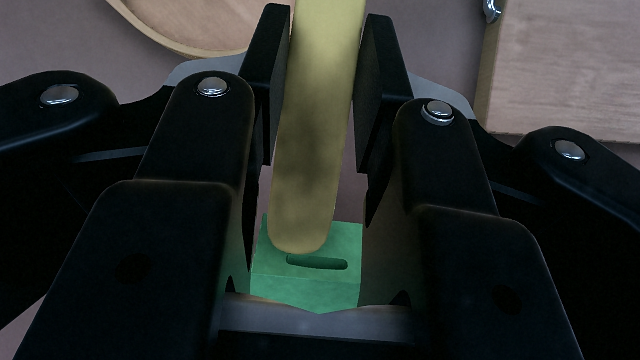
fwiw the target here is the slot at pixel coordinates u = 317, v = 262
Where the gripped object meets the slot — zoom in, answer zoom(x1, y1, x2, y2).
zoom(190, 50, 460, 320)
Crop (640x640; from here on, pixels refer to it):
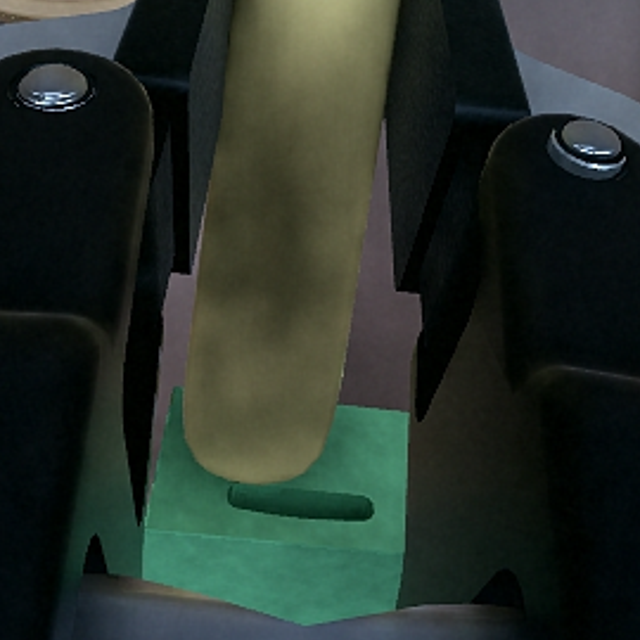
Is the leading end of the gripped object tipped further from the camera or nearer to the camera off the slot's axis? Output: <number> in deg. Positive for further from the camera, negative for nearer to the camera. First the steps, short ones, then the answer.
If it were straight, the gripped object would be seen about 36° from end-on
It's seen about 42° from end-on
Its rear end leans 42 - 36 = 6° further from the camera, so its leading end points nearer to the camera
Answer: -6
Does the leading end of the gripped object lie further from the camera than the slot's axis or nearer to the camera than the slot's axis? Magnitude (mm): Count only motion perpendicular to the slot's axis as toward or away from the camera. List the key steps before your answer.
Leading end at (249, 479), slot at (301, 503)
Gap along the axis ≈ 0.9 mm
Pushed straight in, it lands at (248, 482)
Its miss has a component of 10.0 px further from the camera
Scale that way ≈ 4.9 px/mm
Offset = 10.0 / 4.9 = 2.0 mm
Answer: 2.0 mm further
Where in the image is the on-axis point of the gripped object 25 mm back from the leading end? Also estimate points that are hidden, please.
(265, 369)
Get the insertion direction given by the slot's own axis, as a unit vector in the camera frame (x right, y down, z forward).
[-0.15, 0.75, 0.65]
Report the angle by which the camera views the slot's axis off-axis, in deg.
35
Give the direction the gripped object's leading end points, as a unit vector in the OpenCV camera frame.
[-0.15, 0.81, 0.57]
